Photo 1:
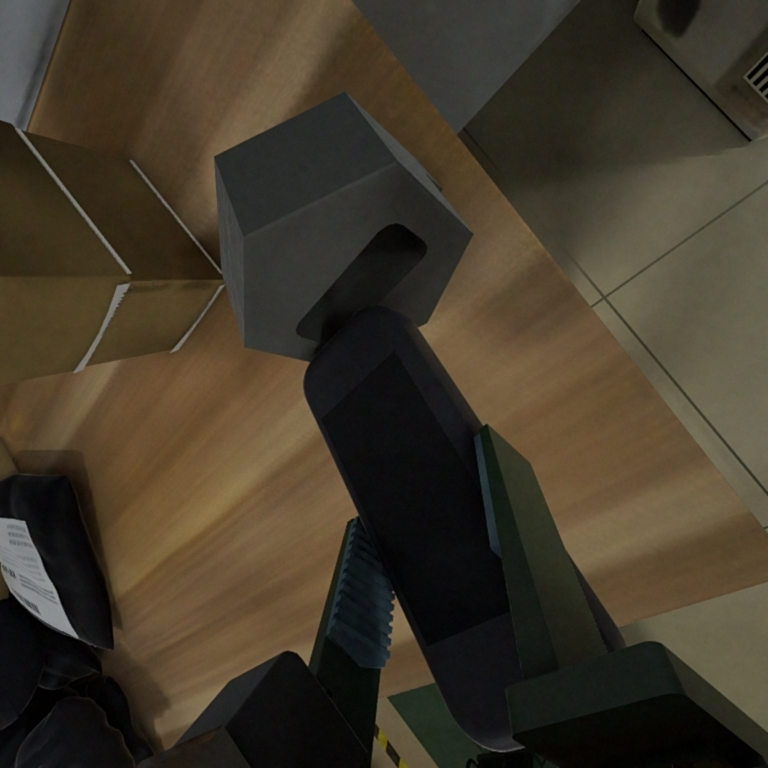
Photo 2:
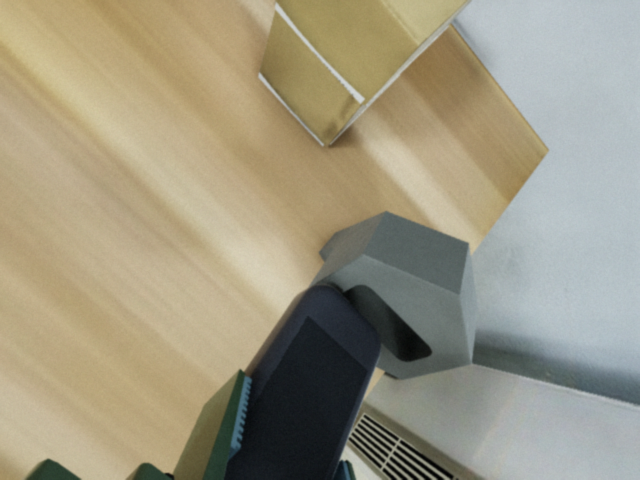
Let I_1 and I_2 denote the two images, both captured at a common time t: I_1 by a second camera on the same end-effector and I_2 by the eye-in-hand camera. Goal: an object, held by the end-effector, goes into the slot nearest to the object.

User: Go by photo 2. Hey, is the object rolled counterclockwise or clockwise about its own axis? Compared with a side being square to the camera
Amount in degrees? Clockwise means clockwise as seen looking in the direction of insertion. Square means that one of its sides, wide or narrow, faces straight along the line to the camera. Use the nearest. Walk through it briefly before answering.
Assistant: Across its leading end, its midline runs from (322, 286) to (368, 331)
Square to the camera, that would run from (316, 293) to (376, 326)
So it's rolled about 25° clockwise
Answer: Clockwise, 25°
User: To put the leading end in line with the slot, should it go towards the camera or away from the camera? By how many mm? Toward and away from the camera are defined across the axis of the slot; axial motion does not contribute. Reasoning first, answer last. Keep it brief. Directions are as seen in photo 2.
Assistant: Photo 2: leading end at (345, 309), slot at (384, 325)
Photo 1: leading end at (345, 338), slot at (359, 291)
Let g be the gap along the axis, d the offset away from photo 2's camera, and s the offset to the right in photo 2
s ≈ -26.1 mm
In photo 2 it looks 0.3 mm out along the axis: 0.78 g + 0.63 d + 0.05 s = 0.3
In photo 1 it looks -16.4 mm across the axis (right is positive): 0.83 d + 0.56 s = -16.4
Solving: g = 3.8 mm, d = -2.1 mm
Answer: Away, 2.1 mm
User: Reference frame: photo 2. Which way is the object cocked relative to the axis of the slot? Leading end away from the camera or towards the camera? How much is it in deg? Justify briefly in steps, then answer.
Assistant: Leading end at (345, 309)
50 mm back along its center line: (310, 377)
If it were straight, that would be at (312, 375)
The difference has a component of 3.4 px away from the camera
At about 0.91 px/mm, that's 3.4 / 0.91 = 3.7 mm
Its rear end leans asin(3.7 / 50) = 4° that way, so its leading end points towards the camera
Answer: Towards, 4°
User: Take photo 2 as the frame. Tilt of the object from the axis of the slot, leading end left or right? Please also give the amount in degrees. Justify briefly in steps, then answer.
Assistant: Leading end at (345, 309)
50 mm back along its center line: (310, 377)
If it were straight, that would be at (312, 375)
The difference has a component of 1.4 px left
At about 1.87 px/mm, that's 1.4 / 1.87 = 0.7 mm
Its rear end leans asin(0.7 / 50) = 1° that way, so its leading end points right
Answer: Right, 1°
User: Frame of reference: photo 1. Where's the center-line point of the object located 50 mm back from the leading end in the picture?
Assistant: (393, 426)
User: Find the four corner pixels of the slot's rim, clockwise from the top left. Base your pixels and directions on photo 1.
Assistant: (391, 216), (433, 248), (335, 346), (288, 333)
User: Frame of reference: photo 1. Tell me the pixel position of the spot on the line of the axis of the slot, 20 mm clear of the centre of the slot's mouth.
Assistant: (377, 325)
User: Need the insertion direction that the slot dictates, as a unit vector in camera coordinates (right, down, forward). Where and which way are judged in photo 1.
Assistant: [-0.39, -0.80, 0.45]
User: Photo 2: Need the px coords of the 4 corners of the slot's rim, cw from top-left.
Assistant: (334, 297), (364, 281), (437, 354), (402, 363)
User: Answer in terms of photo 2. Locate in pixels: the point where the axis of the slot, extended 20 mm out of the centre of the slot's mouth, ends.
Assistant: (375, 349)
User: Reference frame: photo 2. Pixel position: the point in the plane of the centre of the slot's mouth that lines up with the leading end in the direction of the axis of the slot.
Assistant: (347, 305)
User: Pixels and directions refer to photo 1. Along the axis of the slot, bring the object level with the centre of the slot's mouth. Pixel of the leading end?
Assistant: (342, 333)
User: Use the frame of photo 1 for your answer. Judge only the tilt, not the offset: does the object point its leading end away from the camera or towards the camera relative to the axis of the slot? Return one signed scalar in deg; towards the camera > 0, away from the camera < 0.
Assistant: 3
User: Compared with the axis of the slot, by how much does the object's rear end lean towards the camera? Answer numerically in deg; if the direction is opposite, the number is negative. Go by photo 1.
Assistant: -3
